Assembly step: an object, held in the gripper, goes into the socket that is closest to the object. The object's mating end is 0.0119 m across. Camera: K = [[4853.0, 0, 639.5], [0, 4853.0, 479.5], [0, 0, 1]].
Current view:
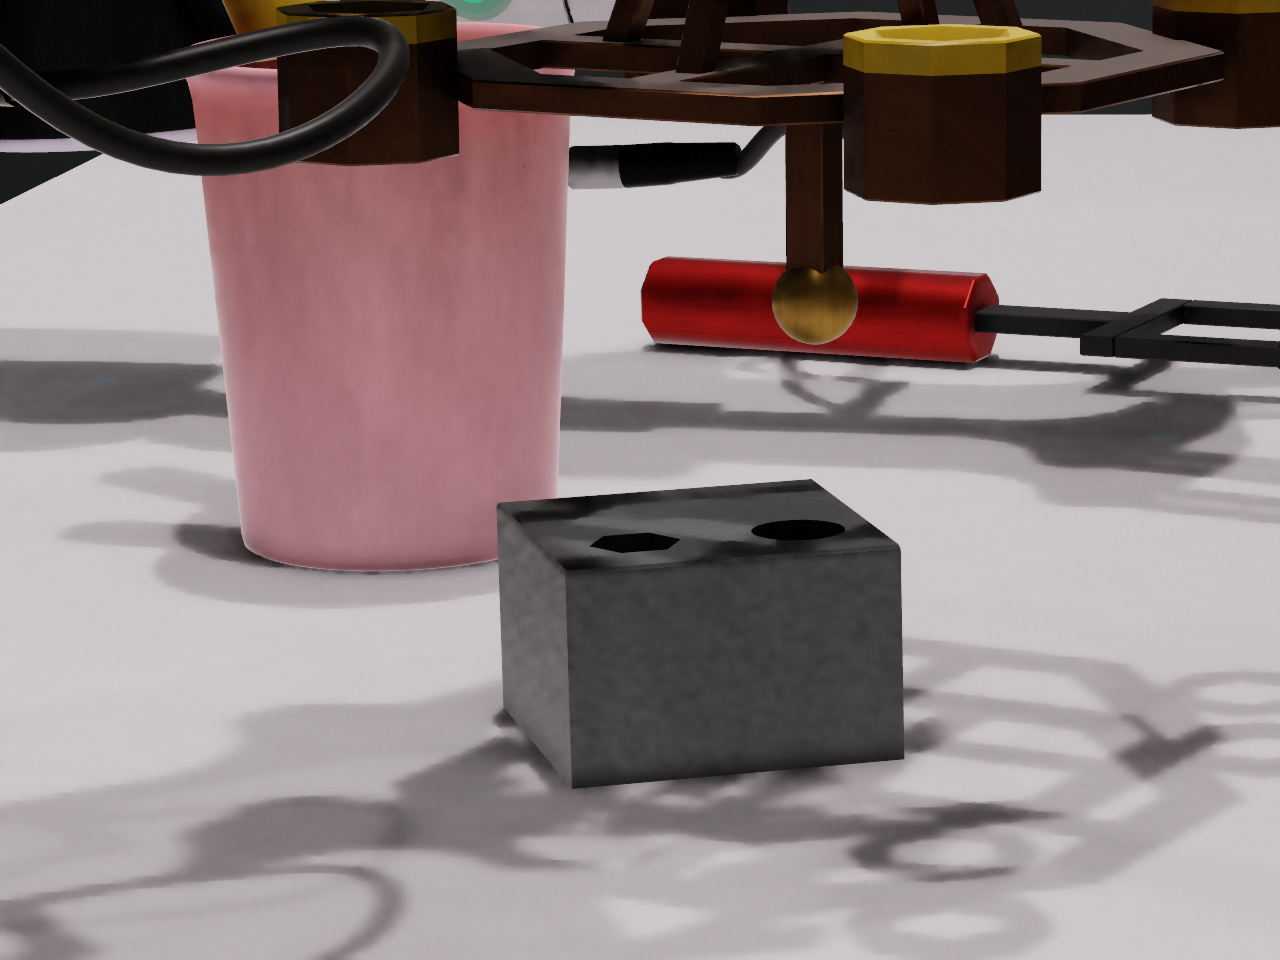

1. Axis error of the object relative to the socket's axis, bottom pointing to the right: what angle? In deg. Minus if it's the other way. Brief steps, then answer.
Bottom at [815, 343]
30 mm back along its center line: [813, 129]
If it were straight, that would be at [810, 130]
The difference has a component of 2.9 px to the right
At about 7.25 px/mm, that's 2.9 / 7.25 = 0.4 mm
Its top leans asin(0.4 / 30) = 1° that way, so its bottom points to the left
Final answer: -1

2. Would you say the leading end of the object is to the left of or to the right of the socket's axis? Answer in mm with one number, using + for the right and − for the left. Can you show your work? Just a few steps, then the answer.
Bottom at [815, 343], socket at [798, 529]
Gap along the axis ≈ 26.9 mm
Pushed straight in, it lands at [819, 532]
Its miss has a component of 20.9 px to the right
Scale that way ≈ 7.12 px/mm
Offset = 20.9 / 7.12 = 2.9 mm
Final answer: 2.9

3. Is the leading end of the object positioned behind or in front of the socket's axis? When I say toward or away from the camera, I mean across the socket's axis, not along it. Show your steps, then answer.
Bottom at [815, 343], socket at [798, 529]
Gap along the axis ≈ 26.9 mm
Pushed straight in, it lands at [819, 532]
Its miss has a component of 3.0 px toward the viewer
Scale that way ≈ 1.55 px/mm
Offset = 3.0 / 1.55 = 1.9 mm
Final answer: In front

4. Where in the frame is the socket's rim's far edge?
[798, 519]

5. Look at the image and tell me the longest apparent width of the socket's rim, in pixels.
93 px

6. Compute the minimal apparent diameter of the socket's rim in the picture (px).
20 px

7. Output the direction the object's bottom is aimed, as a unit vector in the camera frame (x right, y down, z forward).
[0.01, 0.98, 0.19]

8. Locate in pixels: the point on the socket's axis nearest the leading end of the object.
[794, 341]

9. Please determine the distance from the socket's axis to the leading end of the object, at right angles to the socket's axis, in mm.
3.5 mm
